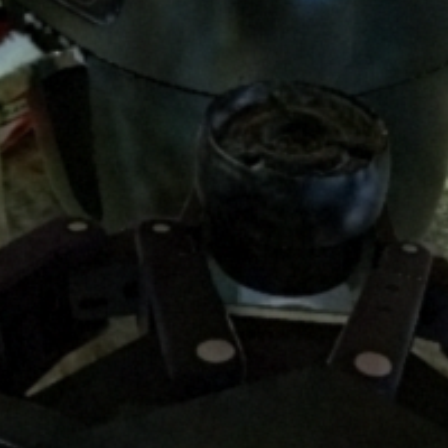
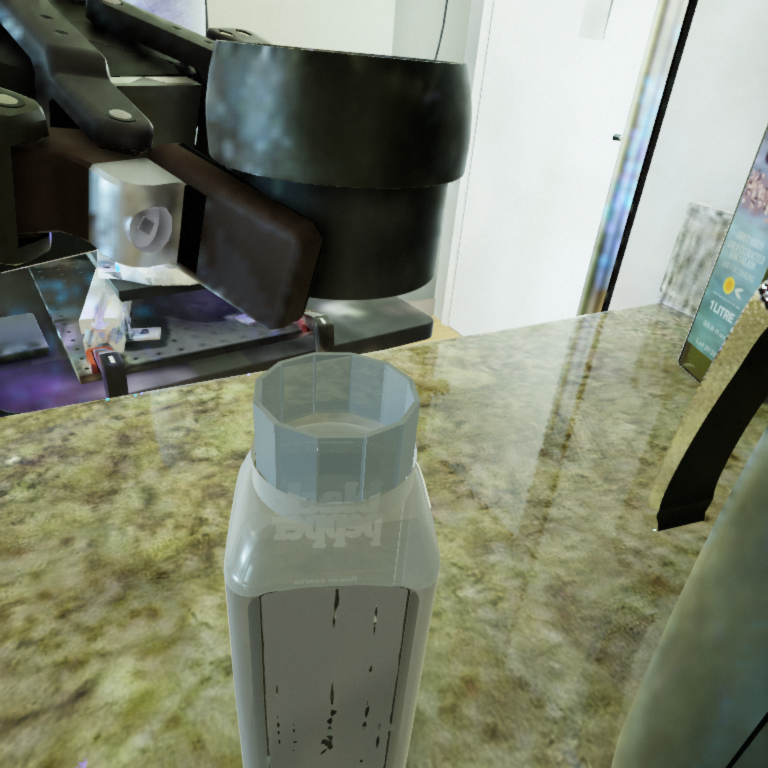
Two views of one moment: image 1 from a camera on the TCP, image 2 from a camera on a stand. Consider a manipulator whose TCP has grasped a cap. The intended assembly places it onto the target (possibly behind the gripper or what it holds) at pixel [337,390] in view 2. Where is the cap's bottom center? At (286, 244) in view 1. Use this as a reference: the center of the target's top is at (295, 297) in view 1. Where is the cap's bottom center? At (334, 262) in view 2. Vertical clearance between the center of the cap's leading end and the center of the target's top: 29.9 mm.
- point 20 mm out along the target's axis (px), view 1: (301, 256)
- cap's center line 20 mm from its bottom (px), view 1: (291, 192)
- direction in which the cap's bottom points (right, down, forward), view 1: [-0.13, 0.71, 0.69]
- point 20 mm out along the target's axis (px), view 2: (339, 315)
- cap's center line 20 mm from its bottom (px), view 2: (338, 171)
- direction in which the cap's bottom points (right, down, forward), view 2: [-0.08, 0.86, 0.50]
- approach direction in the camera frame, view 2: [-0.07, 0.86, 0.51]
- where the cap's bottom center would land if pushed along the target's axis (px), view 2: (331, 374)
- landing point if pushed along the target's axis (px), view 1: (279, 308)
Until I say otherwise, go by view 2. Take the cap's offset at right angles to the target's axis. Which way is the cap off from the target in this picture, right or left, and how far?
Left, 2 mm
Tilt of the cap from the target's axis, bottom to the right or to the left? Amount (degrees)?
left, 1°
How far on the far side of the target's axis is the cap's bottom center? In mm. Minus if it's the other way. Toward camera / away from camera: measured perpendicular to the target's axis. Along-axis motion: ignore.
8
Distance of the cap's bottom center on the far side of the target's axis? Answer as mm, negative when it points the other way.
8
